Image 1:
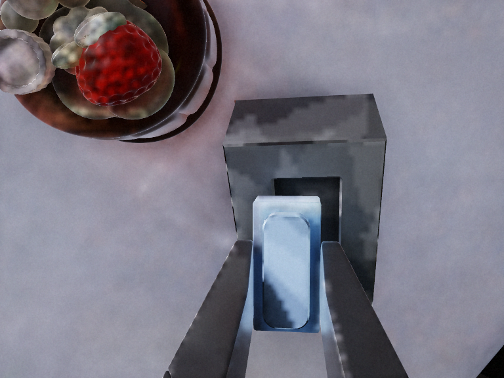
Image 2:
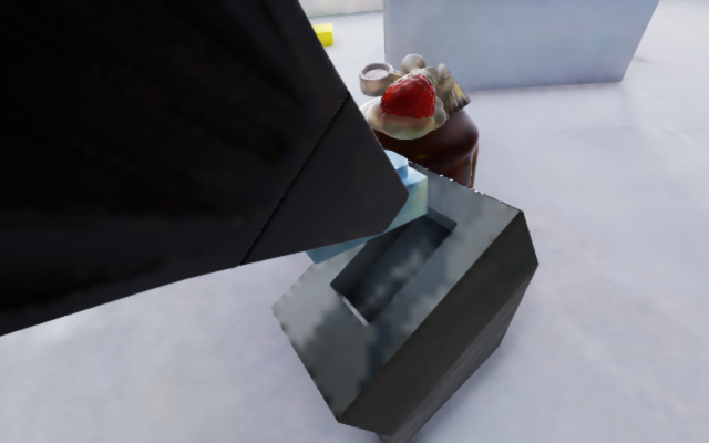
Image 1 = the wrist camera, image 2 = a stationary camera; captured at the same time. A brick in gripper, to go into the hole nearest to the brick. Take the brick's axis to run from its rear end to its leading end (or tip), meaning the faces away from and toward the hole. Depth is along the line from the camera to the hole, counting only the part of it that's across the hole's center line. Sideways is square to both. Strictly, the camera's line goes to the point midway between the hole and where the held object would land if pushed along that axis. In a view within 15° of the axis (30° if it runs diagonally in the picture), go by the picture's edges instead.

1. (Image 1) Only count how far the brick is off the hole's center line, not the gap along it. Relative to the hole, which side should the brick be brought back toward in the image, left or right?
Right
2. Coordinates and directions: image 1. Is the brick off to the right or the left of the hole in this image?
The left
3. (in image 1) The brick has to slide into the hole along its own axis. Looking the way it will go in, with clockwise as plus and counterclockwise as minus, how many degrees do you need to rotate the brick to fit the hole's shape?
-2°
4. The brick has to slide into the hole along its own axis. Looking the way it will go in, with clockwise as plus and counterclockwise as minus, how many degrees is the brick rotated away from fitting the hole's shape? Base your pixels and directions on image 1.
+2°
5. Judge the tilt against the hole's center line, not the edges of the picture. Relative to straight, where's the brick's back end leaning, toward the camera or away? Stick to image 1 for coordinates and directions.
It's leaning toward the camera.
